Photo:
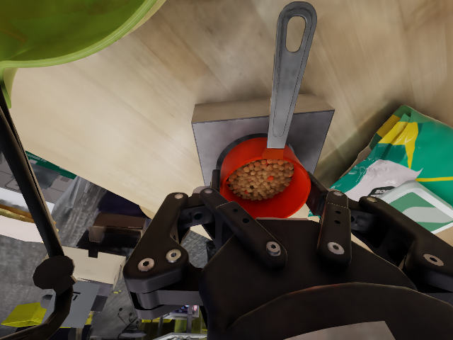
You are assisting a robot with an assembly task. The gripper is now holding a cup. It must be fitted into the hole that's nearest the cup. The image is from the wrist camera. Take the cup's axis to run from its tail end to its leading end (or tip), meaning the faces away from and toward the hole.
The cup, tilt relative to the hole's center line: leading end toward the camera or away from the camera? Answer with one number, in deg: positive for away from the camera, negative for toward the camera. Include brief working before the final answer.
Leading end at [258, 171]
30 mm back along its center line: [263, 192]
If it were straight, that would be at [264, 194]
The difference has a component of 2.7 px toward the camera
At about 0.78 px/mm, that's 2.7 / 0.78 = 3.5 mm
Its tail end leans asin(3.5 / 30) = 7° that way, so its leading end points away from the camera
Final answer: 7
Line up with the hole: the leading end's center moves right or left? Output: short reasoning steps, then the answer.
Leading end at [258, 171], hole at [255, 168]
Gap along the axis ≈ 6.2 mm
Pushed straight in, it lands at [257, 167]
Its miss has a component of 1.8 px right
Scale that way ≈ 1.02 px/mm
Offset = 1.8 / 1.02 = 1.8 mm
Final answer: Left
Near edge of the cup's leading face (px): [249, 138]
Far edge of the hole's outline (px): [262, 193]
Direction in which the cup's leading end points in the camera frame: [-0.01, -0.57, 0.82]
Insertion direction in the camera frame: [-0.05, -0.65, 0.76]
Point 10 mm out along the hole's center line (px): [257, 175]
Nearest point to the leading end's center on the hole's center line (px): [256, 172]
